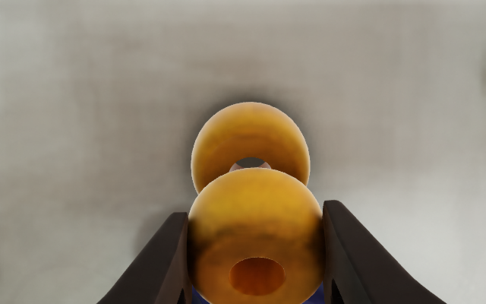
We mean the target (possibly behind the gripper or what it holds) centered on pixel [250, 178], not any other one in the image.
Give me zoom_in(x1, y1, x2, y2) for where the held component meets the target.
zoom_in(160, 74, 390, 304)
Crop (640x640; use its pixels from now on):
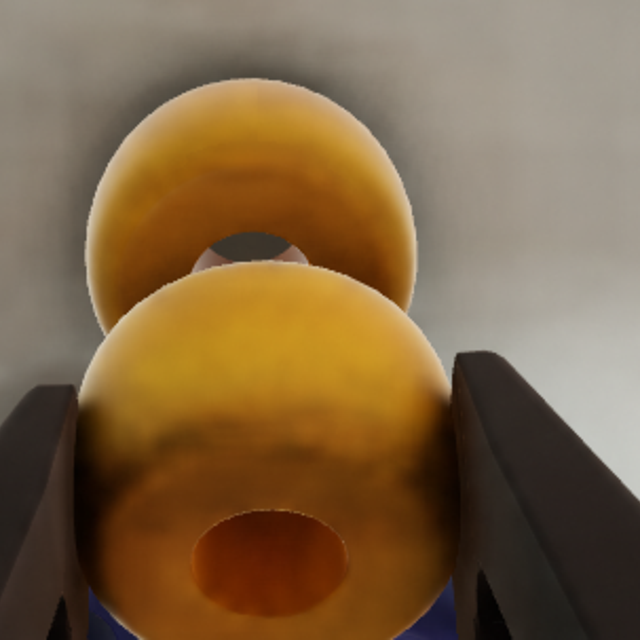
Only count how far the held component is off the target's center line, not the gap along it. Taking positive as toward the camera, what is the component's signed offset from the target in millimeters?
-3 mm
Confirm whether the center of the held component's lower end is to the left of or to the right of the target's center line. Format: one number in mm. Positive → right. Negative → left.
1
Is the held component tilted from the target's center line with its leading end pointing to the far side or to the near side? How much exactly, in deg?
14° to the near side
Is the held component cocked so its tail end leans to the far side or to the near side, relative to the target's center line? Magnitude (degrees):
14° to the far side
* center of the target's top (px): (252, 292)
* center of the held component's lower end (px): (263, 382)
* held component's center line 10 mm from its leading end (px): (266, 476)
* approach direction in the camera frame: [0.00, -0.37, 0.93]
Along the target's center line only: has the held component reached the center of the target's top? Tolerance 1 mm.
no
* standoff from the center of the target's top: 11 mm
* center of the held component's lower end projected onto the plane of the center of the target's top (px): (260, 323)
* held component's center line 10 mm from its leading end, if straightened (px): (266, 448)
